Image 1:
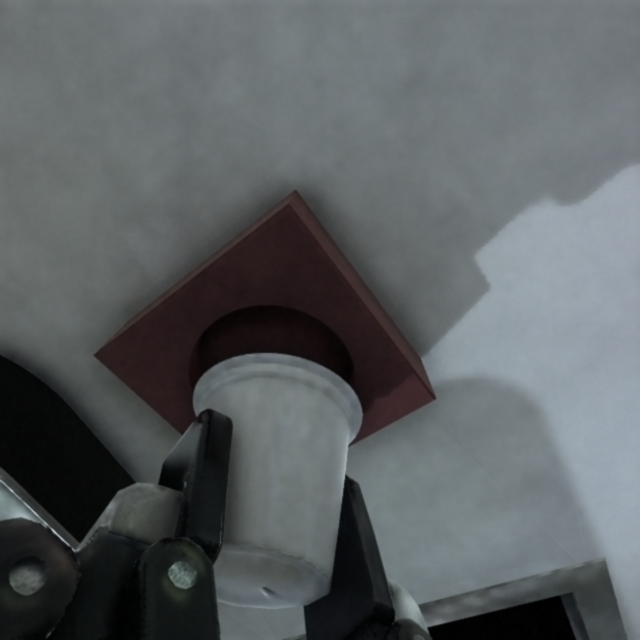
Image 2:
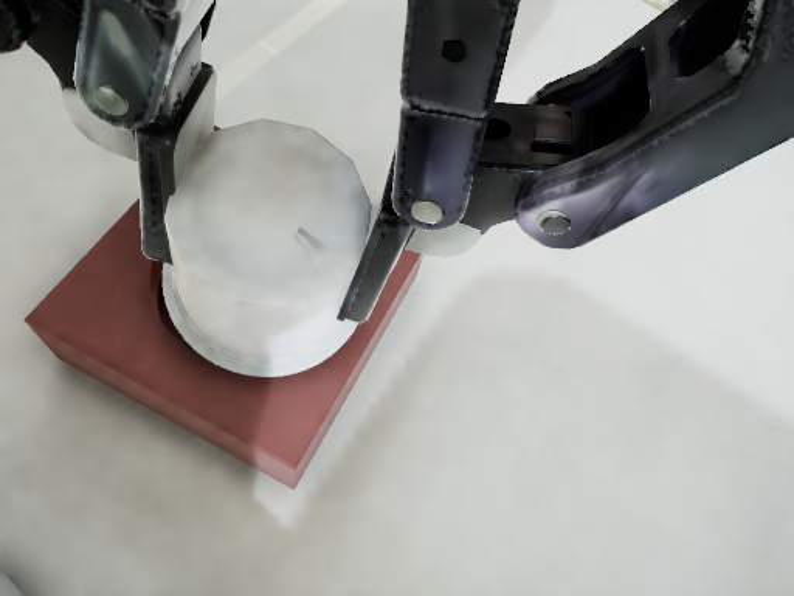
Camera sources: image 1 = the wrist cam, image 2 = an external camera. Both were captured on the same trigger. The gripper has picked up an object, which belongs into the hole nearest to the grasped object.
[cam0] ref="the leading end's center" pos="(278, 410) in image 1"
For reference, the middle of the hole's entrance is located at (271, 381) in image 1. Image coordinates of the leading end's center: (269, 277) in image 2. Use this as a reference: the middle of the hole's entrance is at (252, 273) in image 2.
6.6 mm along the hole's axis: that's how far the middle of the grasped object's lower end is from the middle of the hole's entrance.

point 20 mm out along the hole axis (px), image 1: (262, 423)
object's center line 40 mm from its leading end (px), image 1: (252, 551)
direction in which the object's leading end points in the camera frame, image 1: [0.07, -0.63, 0.77]
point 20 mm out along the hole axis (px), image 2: (248, 231)
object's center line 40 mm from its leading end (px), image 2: (272, 220)
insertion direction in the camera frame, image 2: [-0.15, 0.46, 0.87]
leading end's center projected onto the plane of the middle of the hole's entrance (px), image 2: (270, 289)
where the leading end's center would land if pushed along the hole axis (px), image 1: (280, 397)
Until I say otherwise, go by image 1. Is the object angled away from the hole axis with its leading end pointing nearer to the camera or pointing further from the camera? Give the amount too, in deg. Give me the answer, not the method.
nearer, 14°
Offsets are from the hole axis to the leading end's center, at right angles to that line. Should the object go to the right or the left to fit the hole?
It should go to the left.
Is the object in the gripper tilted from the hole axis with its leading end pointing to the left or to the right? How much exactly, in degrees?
0°
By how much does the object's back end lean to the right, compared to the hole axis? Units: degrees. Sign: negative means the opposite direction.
0
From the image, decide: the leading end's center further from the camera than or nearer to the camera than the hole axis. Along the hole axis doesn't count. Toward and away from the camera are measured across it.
further
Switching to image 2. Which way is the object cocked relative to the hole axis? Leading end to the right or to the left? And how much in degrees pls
left, 1°
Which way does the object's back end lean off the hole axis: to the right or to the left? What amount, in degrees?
right, 1°
